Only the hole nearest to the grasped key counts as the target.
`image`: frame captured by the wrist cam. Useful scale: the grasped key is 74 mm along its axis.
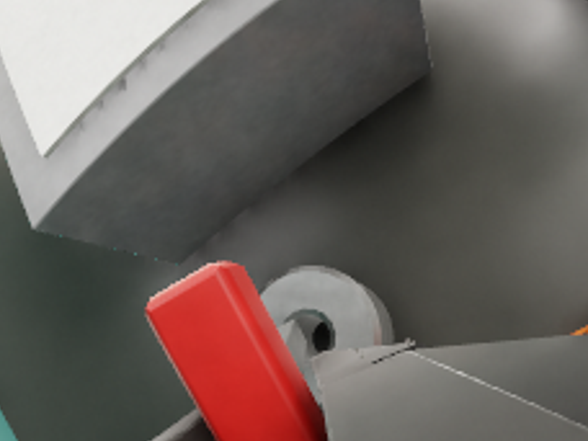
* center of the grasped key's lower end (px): (289, 337)
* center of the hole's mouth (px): (306, 337)
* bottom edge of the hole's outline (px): (306, 365)
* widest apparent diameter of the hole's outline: 55 px
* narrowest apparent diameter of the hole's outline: 52 px
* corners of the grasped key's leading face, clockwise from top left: (270, 331), (294, 318), (307, 343), (283, 355)
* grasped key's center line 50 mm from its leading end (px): (273, 382)

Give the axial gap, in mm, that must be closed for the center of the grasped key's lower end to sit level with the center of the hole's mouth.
Can't tell exactly from this far: roughly 0 to 13 mm. A closer look would settle it.
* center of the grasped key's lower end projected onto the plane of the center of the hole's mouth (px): (295, 337)

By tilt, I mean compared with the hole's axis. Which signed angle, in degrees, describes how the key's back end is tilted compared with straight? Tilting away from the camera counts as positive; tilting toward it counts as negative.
-17°

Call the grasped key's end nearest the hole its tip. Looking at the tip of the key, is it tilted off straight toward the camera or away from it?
Away

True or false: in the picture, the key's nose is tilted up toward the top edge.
True

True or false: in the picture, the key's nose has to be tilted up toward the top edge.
False

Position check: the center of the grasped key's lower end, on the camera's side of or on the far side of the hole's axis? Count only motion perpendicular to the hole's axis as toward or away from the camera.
far side
